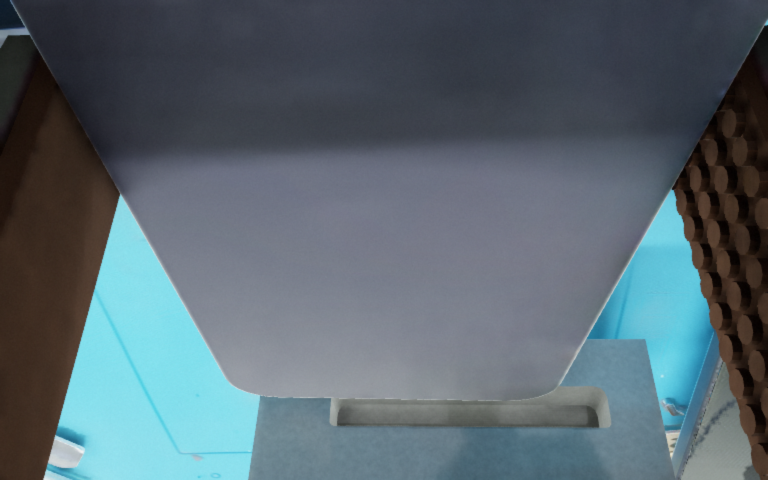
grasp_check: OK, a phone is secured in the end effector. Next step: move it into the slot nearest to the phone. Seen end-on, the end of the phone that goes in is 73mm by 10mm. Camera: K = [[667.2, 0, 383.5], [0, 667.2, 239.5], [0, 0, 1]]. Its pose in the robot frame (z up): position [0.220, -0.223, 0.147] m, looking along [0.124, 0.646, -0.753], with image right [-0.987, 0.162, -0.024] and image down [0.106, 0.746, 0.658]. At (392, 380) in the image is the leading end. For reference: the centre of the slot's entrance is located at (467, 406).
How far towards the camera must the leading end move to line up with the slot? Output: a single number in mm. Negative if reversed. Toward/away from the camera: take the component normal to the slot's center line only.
-4.4
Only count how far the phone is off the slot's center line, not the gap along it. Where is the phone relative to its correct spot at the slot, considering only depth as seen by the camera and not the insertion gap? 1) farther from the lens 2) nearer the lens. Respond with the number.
2
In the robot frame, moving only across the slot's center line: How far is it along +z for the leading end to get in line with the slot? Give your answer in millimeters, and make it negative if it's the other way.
-4.1
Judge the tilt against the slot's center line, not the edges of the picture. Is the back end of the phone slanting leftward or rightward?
It slants rightward.
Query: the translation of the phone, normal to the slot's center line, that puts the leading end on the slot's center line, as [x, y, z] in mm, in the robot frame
[-18.5, 0.8, -4.1]
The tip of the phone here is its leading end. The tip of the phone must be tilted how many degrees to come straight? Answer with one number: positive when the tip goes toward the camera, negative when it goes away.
+2°
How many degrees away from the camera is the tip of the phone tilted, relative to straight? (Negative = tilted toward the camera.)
2°
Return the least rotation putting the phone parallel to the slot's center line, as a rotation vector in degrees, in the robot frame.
[2, 1, 3]
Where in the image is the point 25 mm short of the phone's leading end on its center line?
(392, 335)
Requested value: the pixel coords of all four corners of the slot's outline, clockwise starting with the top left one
(332, 386), (605, 386), (612, 427), (328, 426)
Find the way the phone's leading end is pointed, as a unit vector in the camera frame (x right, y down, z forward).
[0.02, 0.55, 0.84]
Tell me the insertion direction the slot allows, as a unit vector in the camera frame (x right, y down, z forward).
[0.07, 0.58, 0.81]
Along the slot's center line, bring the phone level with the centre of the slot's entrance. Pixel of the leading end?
(399, 422)
